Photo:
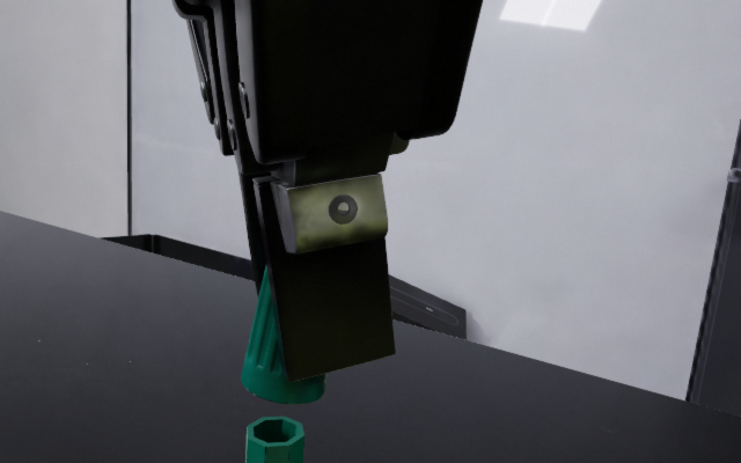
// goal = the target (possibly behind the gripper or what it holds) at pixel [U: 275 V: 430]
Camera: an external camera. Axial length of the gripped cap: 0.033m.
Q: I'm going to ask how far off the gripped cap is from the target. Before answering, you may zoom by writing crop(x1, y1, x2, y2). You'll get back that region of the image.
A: crop(220, 333, 350, 463)
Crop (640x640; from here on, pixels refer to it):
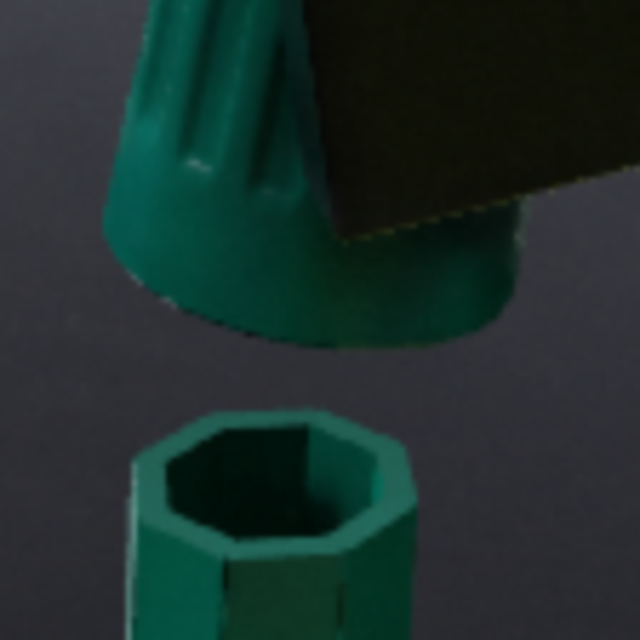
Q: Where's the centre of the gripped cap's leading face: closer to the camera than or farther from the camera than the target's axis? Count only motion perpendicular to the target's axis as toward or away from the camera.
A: Closer
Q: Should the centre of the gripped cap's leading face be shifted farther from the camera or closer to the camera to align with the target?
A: Farther
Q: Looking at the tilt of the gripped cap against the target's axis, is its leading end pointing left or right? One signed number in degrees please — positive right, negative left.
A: -8
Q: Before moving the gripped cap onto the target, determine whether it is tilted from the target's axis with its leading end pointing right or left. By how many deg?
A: Left, 8°
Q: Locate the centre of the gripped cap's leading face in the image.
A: x=313, y=252
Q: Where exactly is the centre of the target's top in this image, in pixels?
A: x=274, y=480
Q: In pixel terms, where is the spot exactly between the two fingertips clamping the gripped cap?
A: x=527, y=24
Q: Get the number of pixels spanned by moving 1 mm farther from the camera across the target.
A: 11.9
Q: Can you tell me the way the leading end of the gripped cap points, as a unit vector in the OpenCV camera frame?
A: [-0.20, 0.96, 0.18]
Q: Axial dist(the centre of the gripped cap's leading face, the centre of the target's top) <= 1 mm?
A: No
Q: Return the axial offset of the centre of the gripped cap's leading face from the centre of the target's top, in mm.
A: 14.2 mm
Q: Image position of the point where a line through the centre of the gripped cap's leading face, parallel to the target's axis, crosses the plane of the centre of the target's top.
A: x=298, y=562
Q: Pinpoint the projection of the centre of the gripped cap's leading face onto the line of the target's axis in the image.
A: x=288, y=183
